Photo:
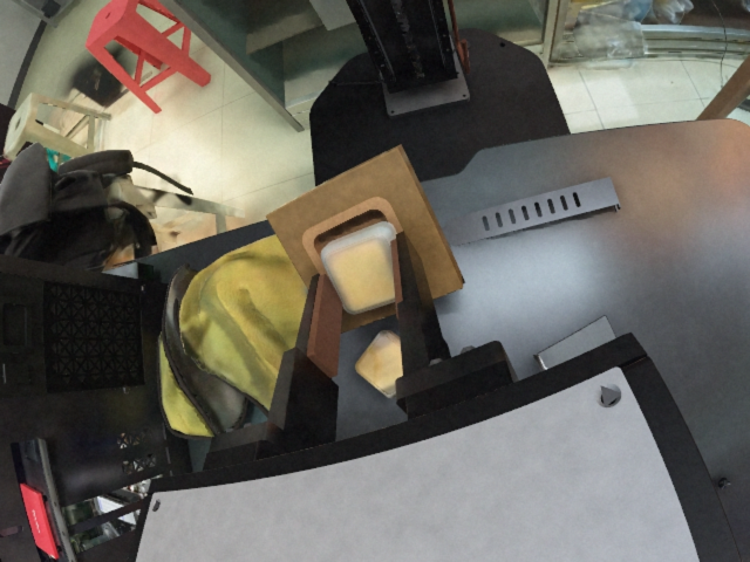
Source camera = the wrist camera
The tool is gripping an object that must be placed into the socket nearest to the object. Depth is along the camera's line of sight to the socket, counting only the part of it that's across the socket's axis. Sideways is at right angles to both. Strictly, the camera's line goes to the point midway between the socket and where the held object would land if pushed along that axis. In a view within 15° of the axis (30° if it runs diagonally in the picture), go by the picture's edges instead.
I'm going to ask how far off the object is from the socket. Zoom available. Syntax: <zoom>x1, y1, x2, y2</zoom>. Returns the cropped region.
<zoom>270, 160, 470, 360</zoom>
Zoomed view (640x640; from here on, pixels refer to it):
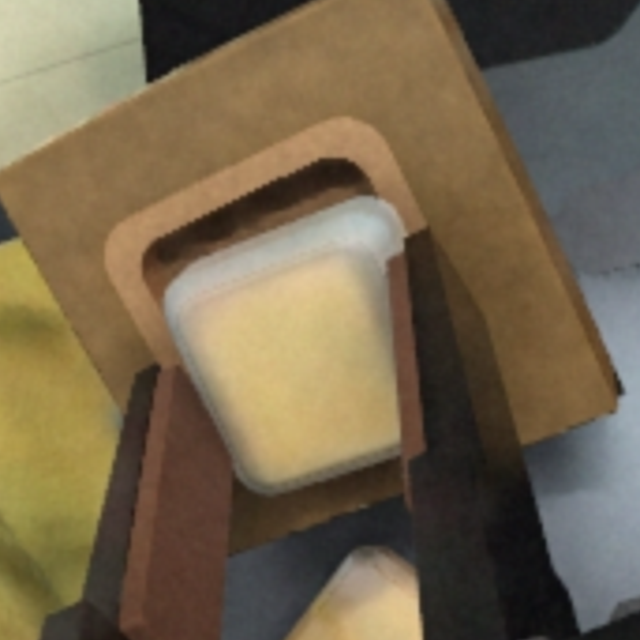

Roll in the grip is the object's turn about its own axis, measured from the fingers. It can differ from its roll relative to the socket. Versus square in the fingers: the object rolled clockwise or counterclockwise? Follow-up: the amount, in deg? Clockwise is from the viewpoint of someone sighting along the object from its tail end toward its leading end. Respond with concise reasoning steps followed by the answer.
Across its leading end, its midline runs from x=275, y=227 to x=367, y=443
Square in the fingers, that would run from x=264, y=232 to x=379, y=438
So it's rolled about 6° clockwise
Answer: clockwise, 6 degrees

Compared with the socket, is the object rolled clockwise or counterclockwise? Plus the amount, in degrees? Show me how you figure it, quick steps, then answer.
Across its leading end, its midline runs from x=275, y=227 to x=367, y=443
Matched to the socket, that would run from x=268, y=230 to x=374, y=440
So it's rolled about 4° clockwise
Answer: clockwise, 4 degrees

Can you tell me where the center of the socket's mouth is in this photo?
x=295, y=312

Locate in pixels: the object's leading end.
x=322, y=337

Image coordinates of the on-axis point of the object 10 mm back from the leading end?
x=310, y=360

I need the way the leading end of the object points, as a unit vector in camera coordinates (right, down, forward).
[0.16, -0.35, 0.92]

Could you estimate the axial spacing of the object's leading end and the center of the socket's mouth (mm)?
5.4 mm

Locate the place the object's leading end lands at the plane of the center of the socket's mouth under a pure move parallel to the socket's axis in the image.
x=328, y=323
